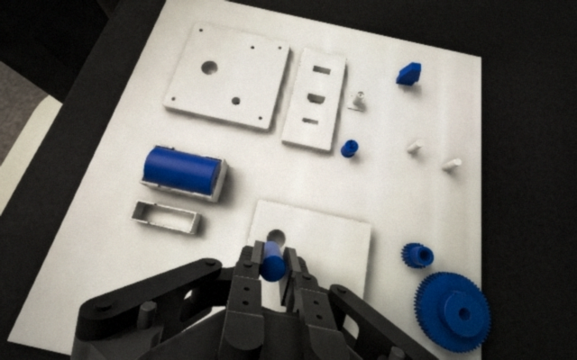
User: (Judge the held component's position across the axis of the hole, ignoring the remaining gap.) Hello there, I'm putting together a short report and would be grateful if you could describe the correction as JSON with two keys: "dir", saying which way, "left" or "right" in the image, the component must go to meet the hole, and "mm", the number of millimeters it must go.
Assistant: {"dir": "right", "mm": 5.0}
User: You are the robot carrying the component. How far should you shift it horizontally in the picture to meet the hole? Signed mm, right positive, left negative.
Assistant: +5.0 mm
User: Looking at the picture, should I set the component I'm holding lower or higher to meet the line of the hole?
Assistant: higher
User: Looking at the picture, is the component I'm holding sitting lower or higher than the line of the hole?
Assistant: lower
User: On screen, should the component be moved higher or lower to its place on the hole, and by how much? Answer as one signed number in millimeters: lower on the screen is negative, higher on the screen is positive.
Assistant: +9.8 mm
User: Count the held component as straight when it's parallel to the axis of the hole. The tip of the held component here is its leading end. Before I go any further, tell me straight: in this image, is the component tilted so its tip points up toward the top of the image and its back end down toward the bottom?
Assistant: Yes
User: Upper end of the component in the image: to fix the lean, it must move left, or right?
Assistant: left
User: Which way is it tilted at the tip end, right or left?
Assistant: left
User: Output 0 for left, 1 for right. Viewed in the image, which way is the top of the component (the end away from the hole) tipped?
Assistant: 1
